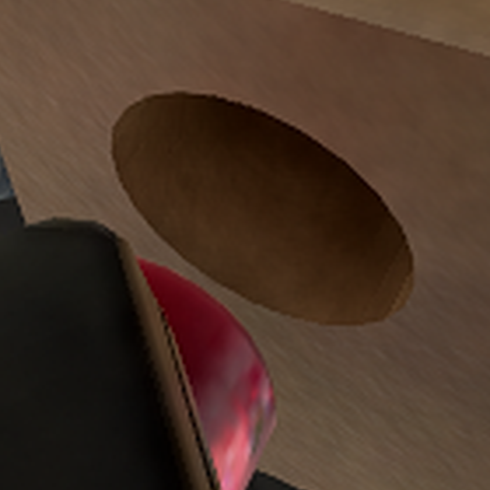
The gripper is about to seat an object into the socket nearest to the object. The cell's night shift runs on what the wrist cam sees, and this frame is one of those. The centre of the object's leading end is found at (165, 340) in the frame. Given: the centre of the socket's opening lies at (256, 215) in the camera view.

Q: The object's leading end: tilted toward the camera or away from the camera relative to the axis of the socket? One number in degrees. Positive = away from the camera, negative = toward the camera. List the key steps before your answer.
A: If it were straight, the object would be seen about 65° from end-on
It's seen about 57° from end-on
Its back end leans 65 - 57 = 8° toward the camera, so its leading end points away from the camera
=> +8
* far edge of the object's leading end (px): (126, 399)
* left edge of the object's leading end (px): (53, 260)
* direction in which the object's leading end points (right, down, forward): [0.53, -0.60, 0.60]
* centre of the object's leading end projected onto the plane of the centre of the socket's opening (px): (247, 213)
